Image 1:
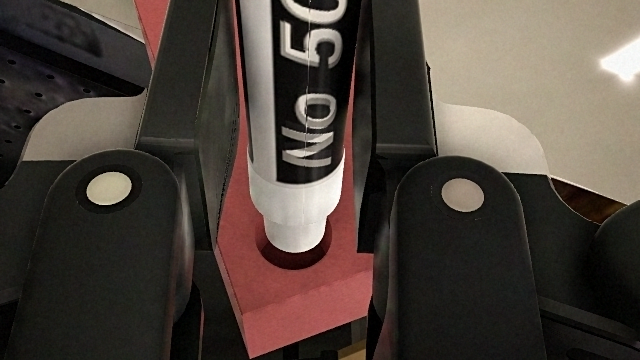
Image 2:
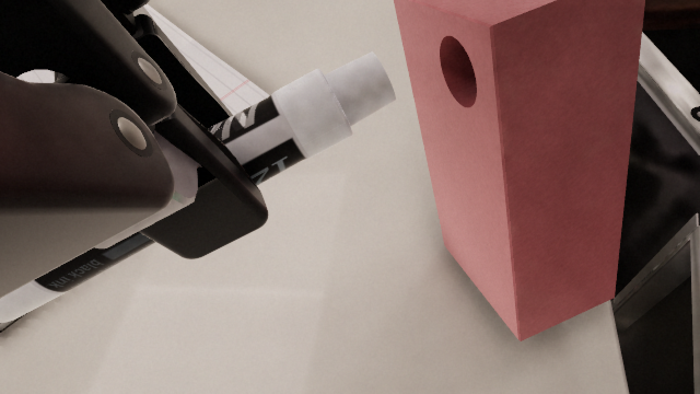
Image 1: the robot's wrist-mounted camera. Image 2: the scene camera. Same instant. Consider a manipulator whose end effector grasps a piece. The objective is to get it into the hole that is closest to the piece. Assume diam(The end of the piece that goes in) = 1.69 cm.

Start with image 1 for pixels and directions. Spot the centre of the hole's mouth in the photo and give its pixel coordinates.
(293, 233)
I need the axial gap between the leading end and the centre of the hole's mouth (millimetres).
19.0
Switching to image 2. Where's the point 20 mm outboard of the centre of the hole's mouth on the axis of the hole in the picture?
(382, 102)
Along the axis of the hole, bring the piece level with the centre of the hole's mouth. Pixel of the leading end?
(458, 46)
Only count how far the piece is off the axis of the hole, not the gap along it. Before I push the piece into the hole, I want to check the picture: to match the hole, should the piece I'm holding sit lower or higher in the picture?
lower
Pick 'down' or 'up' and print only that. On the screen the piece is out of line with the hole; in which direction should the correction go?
down
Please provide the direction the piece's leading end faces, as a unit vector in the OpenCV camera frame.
[0.88, -0.47, -0.04]
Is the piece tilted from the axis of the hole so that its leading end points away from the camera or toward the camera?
toward
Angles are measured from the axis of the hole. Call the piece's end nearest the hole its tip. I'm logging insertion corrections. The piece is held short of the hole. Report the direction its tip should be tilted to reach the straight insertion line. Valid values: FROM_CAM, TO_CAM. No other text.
FROM_CAM
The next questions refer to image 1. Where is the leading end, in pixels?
(294, 227)
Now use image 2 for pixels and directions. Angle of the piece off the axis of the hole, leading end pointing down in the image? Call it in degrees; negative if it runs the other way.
-7
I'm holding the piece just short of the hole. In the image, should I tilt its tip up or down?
Down
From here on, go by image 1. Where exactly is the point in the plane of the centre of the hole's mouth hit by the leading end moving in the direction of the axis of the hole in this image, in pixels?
(293, 263)
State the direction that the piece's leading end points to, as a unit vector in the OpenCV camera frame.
[-0.04, 0.63, 0.78]
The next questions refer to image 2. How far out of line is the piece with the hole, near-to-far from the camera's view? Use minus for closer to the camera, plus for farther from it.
-5.1 mm
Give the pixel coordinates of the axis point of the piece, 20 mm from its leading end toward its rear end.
(306, 118)
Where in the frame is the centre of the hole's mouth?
(457, 72)
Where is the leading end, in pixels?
(383, 76)
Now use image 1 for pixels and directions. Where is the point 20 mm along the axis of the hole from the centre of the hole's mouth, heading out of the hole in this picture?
(294, 192)
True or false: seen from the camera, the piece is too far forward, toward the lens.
True
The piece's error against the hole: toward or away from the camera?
Toward
